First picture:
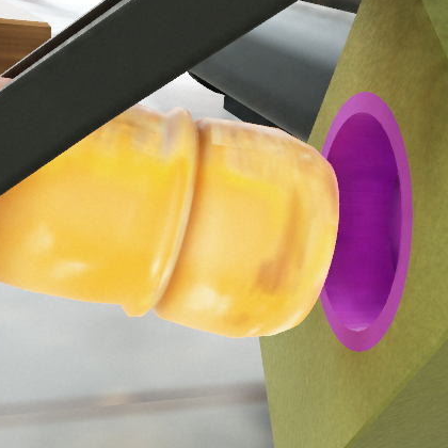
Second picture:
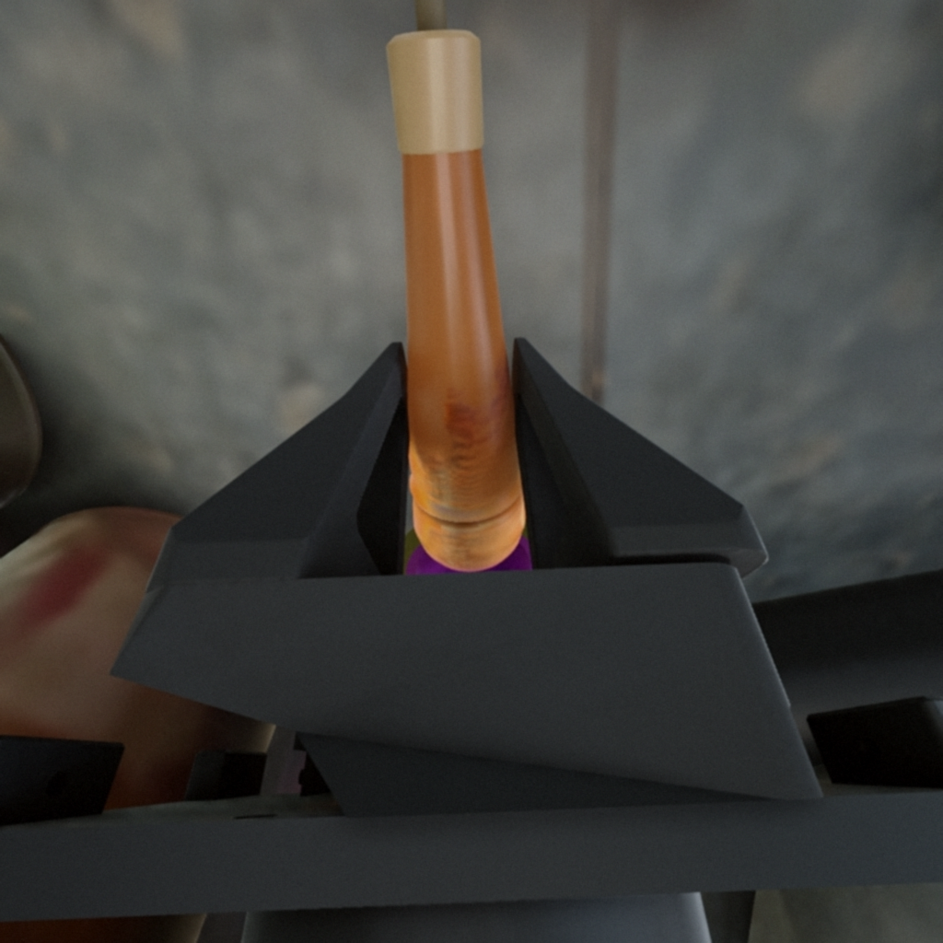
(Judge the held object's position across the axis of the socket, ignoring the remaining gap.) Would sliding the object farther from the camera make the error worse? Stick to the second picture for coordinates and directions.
Yes
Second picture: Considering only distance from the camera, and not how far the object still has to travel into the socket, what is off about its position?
It is too far from the camera
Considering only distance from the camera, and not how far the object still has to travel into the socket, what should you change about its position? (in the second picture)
Move it closer to the camera
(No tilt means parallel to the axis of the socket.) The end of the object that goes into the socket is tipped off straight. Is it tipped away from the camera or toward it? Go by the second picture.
away
